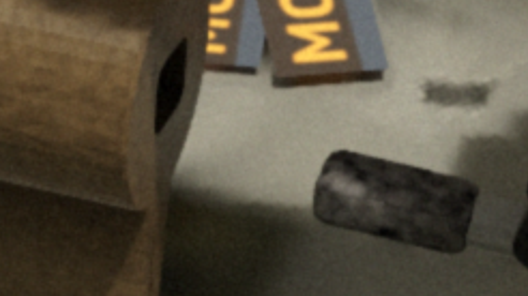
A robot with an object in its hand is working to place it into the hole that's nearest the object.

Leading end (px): [318, 182]
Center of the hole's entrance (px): [171, 85]
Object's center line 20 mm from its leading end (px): [474, 220]
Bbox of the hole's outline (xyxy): [154, 38, 187, 134]
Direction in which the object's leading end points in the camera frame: [-0.97, -0.22, 0.09]
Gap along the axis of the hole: 21.8 mm
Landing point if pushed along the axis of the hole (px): [152, 145]
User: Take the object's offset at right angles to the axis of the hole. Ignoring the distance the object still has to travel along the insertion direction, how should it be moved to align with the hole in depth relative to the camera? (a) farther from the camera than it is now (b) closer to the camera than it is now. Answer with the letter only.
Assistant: a
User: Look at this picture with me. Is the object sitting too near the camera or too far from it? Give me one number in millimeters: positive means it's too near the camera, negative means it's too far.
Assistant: +2.5 mm
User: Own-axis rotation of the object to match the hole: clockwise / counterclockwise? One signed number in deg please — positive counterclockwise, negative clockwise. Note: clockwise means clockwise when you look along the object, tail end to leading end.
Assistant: -4.3
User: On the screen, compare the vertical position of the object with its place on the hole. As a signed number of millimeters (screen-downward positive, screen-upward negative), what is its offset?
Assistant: +8.0 mm
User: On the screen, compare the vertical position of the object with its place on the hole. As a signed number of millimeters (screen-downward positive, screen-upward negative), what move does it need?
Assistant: -8.0 mm
